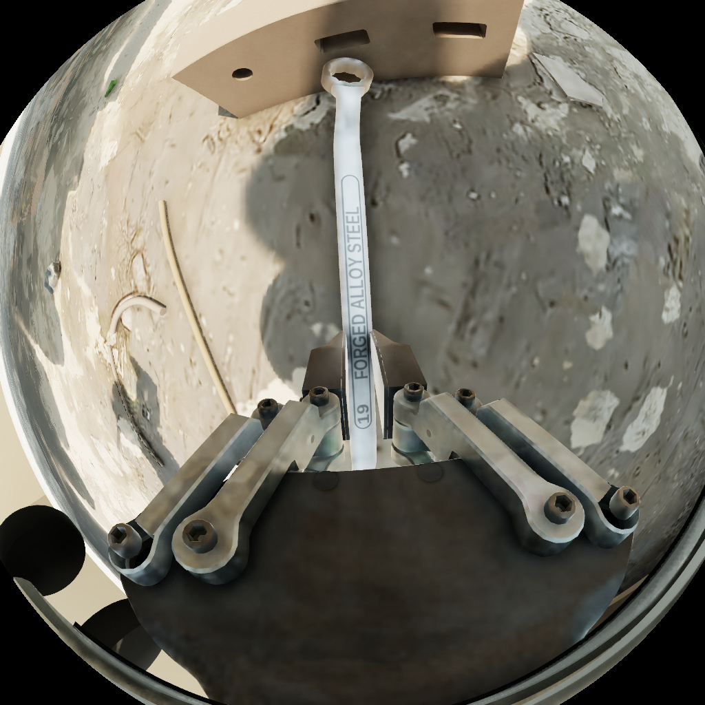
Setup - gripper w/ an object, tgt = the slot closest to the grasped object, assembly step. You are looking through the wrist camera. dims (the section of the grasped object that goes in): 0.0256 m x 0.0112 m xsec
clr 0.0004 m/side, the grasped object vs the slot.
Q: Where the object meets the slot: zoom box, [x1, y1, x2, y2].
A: [240, 10, 430, 200]
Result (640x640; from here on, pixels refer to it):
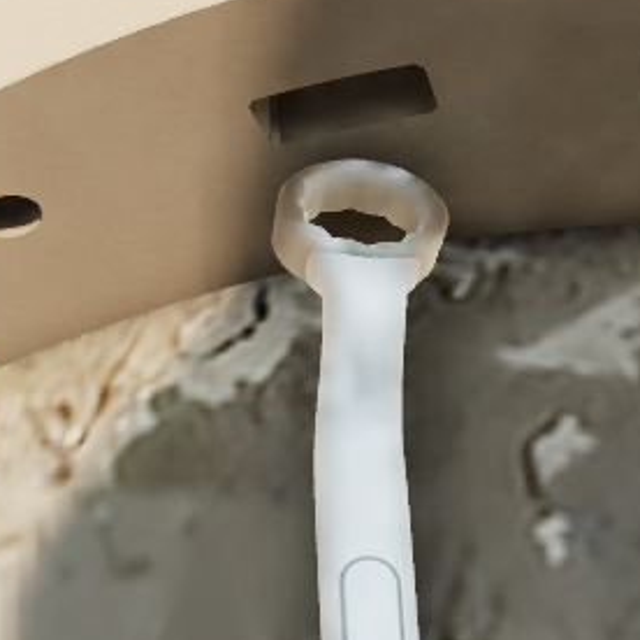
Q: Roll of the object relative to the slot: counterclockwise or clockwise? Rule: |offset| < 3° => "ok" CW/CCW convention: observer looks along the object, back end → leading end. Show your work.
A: Across its leading end, its midline runs from (318, 176) to (392, 181)
Matched to the slot, that would run from (319, 186) to (392, 171)
So it's rolled about 25° clockwise
So: Clockwise
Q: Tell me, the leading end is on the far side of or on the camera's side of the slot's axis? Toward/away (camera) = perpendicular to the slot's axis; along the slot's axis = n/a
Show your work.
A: Leading end at (355, 178), slot at (343, 104)
Gap along the axis ≈ 5.1 mm
Pushed straight in, it lands at (354, 159)
Its miss has a component of 55.9 px away from the camera
Scale that way ≈ 3.98 px/mm
Offset = 55.9 / 3.98 = 14.0 mm
So: Far side
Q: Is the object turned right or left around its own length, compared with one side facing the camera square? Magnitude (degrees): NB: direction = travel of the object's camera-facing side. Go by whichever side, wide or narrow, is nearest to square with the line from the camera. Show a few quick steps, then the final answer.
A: Across its leading end, its midline runs from (318, 176) to (392, 181)
Square to the camera, that would run from (317, 181) to (393, 176)
So it's rolled about 12° right
So: 12° right
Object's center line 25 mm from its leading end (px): (362, 276)
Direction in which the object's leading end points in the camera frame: [-0.05, -0.98, -0.17]
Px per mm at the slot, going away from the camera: 4.2
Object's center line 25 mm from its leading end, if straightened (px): (364, 283)
